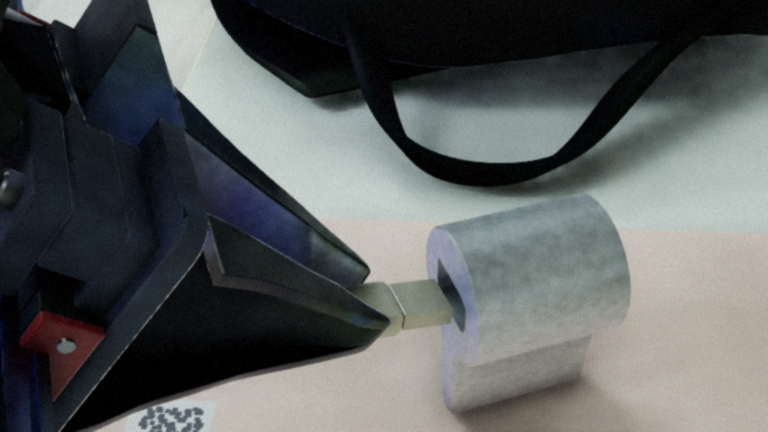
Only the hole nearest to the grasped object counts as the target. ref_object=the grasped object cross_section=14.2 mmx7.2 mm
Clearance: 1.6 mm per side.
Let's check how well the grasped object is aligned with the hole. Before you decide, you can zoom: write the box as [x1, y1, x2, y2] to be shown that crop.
[330, 210, 500, 380]
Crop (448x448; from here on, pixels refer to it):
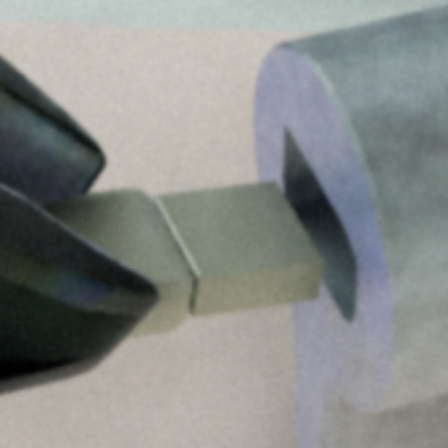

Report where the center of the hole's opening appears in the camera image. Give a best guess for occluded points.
(318,228)

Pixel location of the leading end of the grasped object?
(297,238)

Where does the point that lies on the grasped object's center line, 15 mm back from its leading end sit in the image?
(138,260)

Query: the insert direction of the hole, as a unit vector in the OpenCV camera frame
[0.95, -0.21, 0.24]

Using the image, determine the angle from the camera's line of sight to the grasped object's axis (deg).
68°

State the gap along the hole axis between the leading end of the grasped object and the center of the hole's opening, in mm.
2 mm

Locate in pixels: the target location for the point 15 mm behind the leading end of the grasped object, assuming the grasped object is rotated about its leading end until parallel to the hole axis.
(136,279)

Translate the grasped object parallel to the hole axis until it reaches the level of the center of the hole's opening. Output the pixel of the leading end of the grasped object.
(322,232)

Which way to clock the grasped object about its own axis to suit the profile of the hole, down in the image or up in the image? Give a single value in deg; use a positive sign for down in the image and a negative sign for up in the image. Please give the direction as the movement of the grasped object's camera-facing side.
+4

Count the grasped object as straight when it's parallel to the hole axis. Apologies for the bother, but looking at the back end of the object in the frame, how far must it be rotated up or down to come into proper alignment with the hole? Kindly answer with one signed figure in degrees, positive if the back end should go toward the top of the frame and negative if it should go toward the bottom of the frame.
-6°

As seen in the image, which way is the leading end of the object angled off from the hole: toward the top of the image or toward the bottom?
bottom

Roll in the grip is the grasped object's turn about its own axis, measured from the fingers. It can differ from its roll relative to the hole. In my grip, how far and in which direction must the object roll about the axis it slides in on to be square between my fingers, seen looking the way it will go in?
6° clockwise

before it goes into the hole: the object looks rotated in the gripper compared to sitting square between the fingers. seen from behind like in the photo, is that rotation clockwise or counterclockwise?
counterclockwise

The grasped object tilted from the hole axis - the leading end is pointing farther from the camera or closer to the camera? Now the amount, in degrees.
Farther, 6°

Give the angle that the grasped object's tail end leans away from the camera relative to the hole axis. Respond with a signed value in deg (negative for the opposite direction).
-6
